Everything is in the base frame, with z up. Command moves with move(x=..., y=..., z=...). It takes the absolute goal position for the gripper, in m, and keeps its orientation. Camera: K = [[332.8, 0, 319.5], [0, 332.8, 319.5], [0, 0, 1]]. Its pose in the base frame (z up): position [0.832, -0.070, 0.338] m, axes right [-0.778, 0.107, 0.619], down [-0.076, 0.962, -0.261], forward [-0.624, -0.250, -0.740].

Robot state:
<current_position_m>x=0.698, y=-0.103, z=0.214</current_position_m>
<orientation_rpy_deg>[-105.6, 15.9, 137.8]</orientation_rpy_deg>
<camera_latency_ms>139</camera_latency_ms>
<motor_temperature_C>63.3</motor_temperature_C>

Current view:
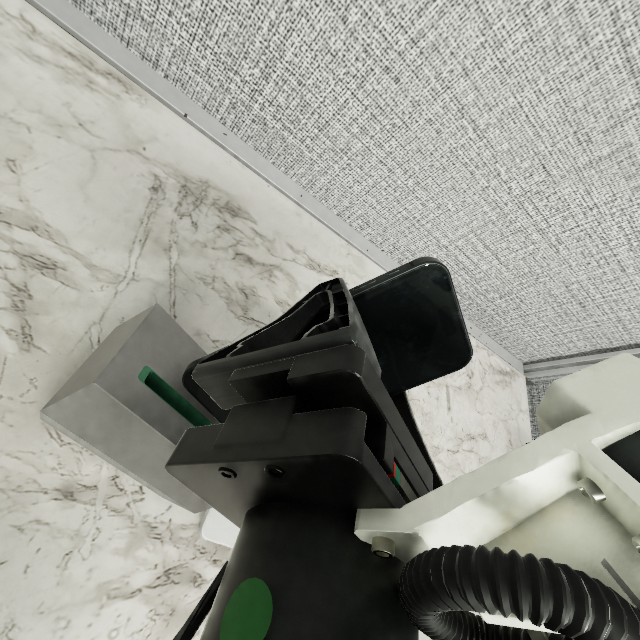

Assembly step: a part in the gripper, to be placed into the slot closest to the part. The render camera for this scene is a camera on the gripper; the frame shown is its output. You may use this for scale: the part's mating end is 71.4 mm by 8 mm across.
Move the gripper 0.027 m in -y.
move(x=0.698, y=-0.130, z=0.214)
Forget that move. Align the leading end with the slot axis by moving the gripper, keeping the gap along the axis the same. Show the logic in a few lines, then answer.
Now at x=0.698, y=-0.103, z=0.214
Move by x=0.009, y=0.000, z=0.005
x: 0.698 + 0.009 = 0.707
y: -0.103 + 0.000 = -0.103
z: 0.214 + 0.005 = 0.219
So: move(x=0.707, y=-0.103, z=0.219)
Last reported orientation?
[-105.6, 15.9, 137.8]
